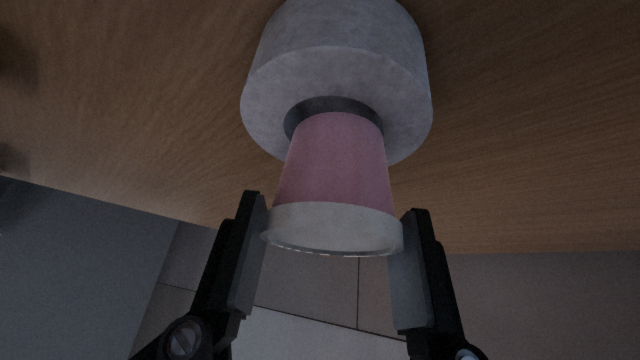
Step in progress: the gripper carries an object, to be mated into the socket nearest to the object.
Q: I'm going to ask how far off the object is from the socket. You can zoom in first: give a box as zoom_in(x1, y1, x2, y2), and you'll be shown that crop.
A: zoom_in(200, 50, 460, 310)
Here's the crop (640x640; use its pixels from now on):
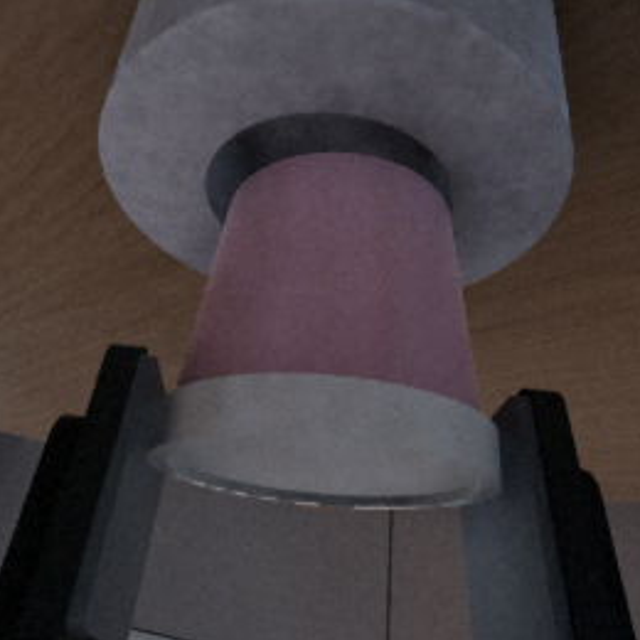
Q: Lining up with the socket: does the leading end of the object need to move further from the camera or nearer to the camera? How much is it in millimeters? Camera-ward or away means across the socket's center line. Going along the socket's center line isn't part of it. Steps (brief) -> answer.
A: Leading end at x=337, y=229, socket at x=326, y=205
Gap along the axis ≈ 4.8 mm
Pushed straight in, it lands at x=339, y=209
Its miss has a component of 2.7 px further from the camera
Scale that way ≈ 2.99 px/mm
Offset = 2.7 / 2.99 = 0.9 mm
=> 0.9 mm nearer
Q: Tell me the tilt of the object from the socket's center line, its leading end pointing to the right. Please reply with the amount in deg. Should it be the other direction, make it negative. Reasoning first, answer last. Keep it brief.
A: Leading end at x=337, y=229
50 mm back along its center line: x=320, y=480
If it were straight, that would be at x=316, y=480
The difference has a component of 4.0 px to the right
At about 6.11 px/mm, that's 4.0 / 6.11 = 0.7 mm
Its rear end leans asin(0.7 / 50) = 1° that way, so its leading end points to the left
=> -1
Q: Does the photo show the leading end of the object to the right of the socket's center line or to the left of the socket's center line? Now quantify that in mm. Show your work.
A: Leading end at x=337, y=229, socket at x=326, y=205
Gap along the axis ≈ 4.8 mm
Pushed straight in, it lands at x=339, y=209
Its miss has a component of 13.0 px to the right
Scale that way ≈ 4.87 px/mm
Offset = 13.0 / 4.87 = 2.7 mm
=> 2.7 mm right
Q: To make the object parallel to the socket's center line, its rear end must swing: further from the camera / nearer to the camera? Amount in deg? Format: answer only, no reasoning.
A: 0 degrees
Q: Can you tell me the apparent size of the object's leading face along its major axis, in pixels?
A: 222
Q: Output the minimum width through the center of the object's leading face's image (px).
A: 132
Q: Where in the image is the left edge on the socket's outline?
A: x=206, y=196
